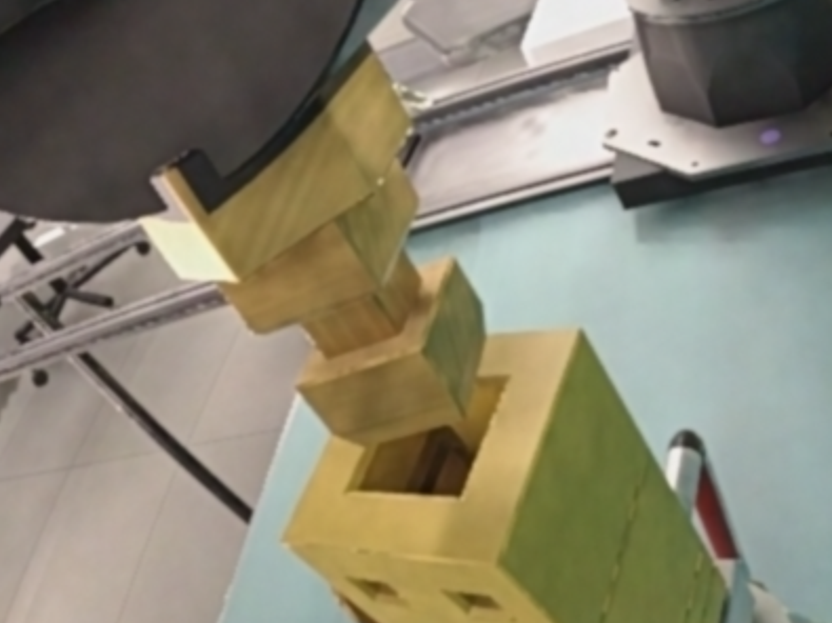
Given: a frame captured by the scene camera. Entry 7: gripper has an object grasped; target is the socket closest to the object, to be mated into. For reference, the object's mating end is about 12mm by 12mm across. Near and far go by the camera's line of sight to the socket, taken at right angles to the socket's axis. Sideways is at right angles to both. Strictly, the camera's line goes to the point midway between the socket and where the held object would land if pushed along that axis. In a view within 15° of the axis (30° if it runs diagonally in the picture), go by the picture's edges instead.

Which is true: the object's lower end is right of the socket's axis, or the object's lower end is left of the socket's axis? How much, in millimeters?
right, 2.4 mm
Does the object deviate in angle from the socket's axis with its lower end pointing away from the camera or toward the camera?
toward
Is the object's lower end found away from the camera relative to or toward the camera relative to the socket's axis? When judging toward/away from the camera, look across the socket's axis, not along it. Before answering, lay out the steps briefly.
Lower end at [426, 393], socket at [426, 434]
Gap along the axis ≈ 9.1 mm
Pushed straight in, it lands at [476, 455]
Its miss has a component of 48.0 px toward the camera
Scale that way ≈ 7.17 px/mm
Offset = 48.0 / 7.17 = 6.7 mm
=> toward
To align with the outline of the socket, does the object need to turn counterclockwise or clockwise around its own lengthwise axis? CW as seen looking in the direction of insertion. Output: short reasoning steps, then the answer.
Across its lower end, its midline runs from [372, 408] to [483, 376]
Matched to the socket, that would run from [378, 397] to [478, 388]
So it's rolled about 15° counterclockwise
=> clockwise
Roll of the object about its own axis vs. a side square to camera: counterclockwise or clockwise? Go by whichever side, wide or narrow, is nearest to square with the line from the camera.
clockwise
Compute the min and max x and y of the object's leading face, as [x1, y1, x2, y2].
[356, 333, 493, 455]
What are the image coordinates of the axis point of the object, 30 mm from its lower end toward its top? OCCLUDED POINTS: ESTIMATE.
[222, 83]
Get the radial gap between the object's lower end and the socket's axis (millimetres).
7.1 mm
